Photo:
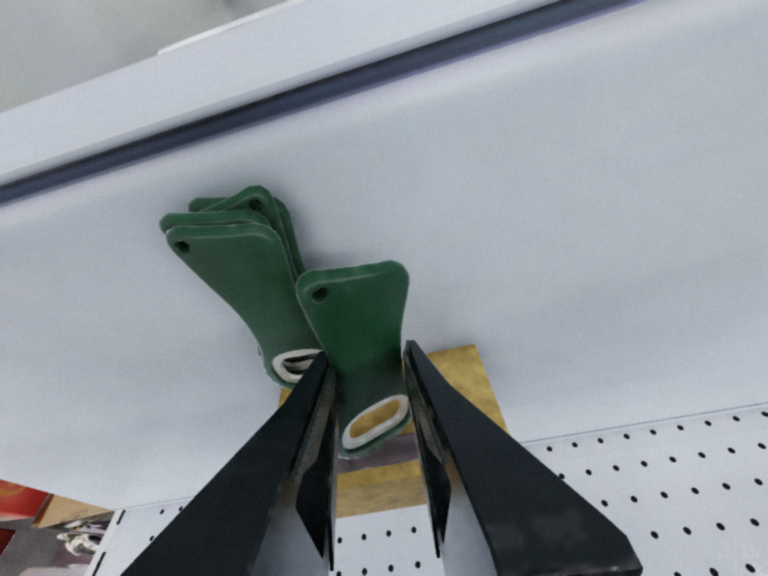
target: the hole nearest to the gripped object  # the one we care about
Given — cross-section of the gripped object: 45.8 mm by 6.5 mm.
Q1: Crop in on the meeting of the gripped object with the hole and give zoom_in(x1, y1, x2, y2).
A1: zoom_in(180, 210, 490, 520)
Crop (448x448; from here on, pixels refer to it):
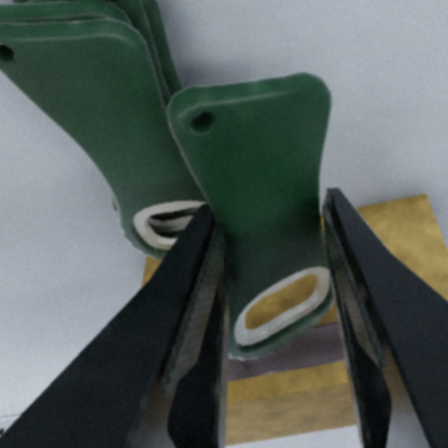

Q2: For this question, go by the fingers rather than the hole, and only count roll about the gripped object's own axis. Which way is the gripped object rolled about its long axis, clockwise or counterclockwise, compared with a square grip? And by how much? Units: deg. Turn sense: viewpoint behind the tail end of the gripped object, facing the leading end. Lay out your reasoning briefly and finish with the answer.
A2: Across its leading end, its midline runs from (268, 350) to (305, 327)
Square in the fingers, that would run from (265, 341) to (308, 336)
So it's rolled about 26° counterclockwise
So: counterclockwise, 26 degrees

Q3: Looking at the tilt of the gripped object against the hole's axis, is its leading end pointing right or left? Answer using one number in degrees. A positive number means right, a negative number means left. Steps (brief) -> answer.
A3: Leading end at (287, 338)
50 mm back along its center line: (273, 253)
If it were straight, that would be at (243, 269)
The difference has a component of 28.0 px right
At about 3.52 px/mm, that's 28.0 / 3.52 = 8.0 mm
Its tail end leans asin(8.0 / 50) = 9° that way, so its leading end points left
So: -9

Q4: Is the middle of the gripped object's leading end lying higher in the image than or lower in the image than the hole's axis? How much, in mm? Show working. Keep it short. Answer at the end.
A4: Leading end at (287, 338), hole at (292, 349)
Gap along the axis ≈ 8.1 mm
Pushed straight in, it lands at (292, 347)
Its miss has a component of 2.0 px up in the image
Scale that way ≈ 2.98 px/mm
Offset = 2.0 / 2.98 = 0.7 mm
So: higher, 0.7 mm

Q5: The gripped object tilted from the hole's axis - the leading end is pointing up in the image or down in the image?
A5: down

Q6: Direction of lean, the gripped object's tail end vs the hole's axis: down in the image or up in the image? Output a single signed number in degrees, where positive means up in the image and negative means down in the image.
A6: 5

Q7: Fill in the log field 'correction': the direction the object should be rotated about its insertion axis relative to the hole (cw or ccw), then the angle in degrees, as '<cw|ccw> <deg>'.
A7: cw 26

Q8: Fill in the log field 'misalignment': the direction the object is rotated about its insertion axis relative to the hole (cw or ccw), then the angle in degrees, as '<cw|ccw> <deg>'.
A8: ccw 26
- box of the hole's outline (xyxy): [223, 319, 366, 380]
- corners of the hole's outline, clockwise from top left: (224, 344), (359, 319), (366, 354), (223, 380)
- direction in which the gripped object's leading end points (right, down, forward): [0.07, 0.79, 0.61]
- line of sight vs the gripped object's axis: 26 degrees
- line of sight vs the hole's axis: 23 degrees
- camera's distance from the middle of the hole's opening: 17.9 cm
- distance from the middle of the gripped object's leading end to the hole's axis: 0.7 mm
